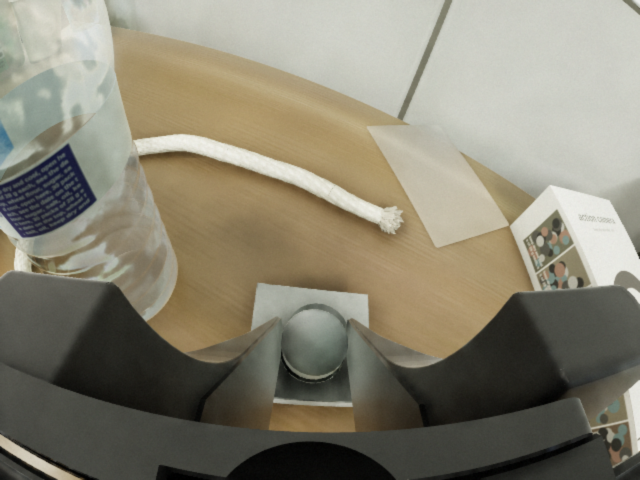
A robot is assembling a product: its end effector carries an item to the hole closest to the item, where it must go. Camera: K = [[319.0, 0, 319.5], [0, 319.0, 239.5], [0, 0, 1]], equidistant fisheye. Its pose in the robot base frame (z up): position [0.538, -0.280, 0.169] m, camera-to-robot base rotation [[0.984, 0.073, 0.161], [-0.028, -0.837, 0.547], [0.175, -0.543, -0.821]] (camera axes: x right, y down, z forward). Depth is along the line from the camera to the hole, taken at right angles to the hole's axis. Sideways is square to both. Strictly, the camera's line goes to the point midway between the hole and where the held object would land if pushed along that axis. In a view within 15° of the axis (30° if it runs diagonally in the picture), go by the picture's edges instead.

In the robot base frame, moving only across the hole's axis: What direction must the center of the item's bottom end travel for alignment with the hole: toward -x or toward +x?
+x
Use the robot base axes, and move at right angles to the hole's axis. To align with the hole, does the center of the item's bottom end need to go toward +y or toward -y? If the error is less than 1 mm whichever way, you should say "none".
+y
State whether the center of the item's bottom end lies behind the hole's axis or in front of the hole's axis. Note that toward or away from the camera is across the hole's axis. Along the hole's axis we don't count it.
in front
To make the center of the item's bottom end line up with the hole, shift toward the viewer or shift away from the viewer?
away
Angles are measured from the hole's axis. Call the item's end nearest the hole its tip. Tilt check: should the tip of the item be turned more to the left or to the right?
left
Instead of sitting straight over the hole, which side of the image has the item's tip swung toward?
Right
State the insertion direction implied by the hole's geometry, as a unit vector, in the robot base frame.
[0.00, 0.00, -1.00]
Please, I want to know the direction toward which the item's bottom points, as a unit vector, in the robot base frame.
[0.06, -0.02, -1.00]
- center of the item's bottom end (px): [312, 349]
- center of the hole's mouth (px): [318, 334]
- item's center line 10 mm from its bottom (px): [314, 343]
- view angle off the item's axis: 15.9°
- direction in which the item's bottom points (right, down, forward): [-0.12, 0.57, 0.82]
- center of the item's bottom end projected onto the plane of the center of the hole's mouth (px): [311, 350]
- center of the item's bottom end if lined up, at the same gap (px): [318, 333]
